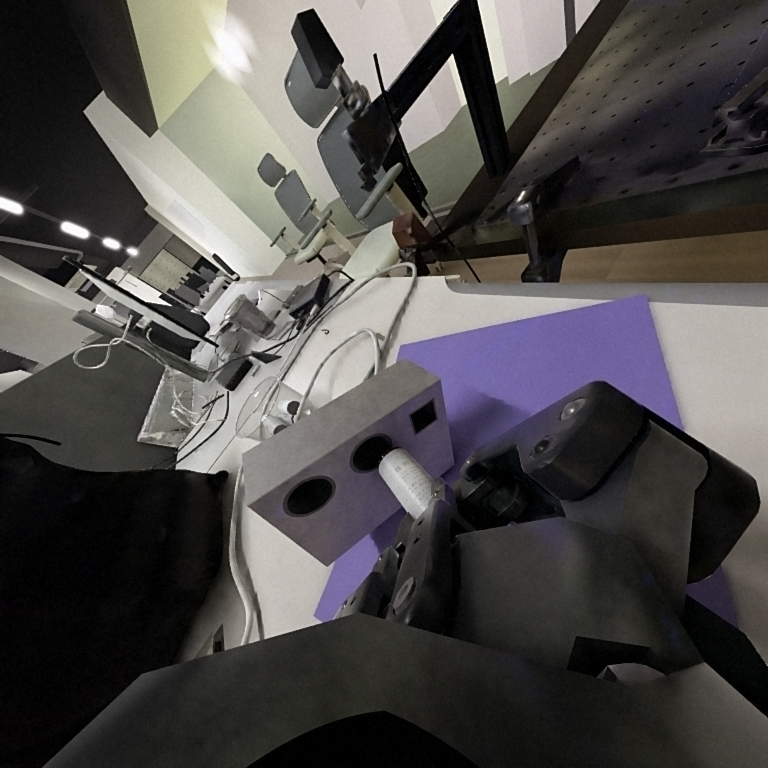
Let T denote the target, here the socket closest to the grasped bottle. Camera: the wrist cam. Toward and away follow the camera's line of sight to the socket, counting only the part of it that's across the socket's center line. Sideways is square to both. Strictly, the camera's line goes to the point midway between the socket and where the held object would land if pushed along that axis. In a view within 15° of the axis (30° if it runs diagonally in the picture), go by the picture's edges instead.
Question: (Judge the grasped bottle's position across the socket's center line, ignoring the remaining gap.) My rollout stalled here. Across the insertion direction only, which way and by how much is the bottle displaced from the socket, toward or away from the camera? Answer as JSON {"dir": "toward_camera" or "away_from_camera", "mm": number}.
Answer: {"dir": "away_from_camera", "mm": 11.1}

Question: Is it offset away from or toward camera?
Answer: Away

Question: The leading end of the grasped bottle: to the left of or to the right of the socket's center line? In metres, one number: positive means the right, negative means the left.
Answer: 0.0079

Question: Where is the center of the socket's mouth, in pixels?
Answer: (371, 453)

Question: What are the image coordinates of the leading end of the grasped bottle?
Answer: (390, 459)

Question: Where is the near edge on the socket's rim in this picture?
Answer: (362, 442)

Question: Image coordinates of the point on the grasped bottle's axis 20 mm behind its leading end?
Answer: (407, 479)

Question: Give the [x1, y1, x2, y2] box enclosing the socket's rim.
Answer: [352, 436, 389, 470]

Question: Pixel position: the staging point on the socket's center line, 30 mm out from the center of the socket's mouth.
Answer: (395, 486)

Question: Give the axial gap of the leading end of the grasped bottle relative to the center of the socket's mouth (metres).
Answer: 0.0055

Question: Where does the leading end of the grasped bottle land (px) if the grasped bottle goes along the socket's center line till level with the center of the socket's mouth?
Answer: (386, 454)
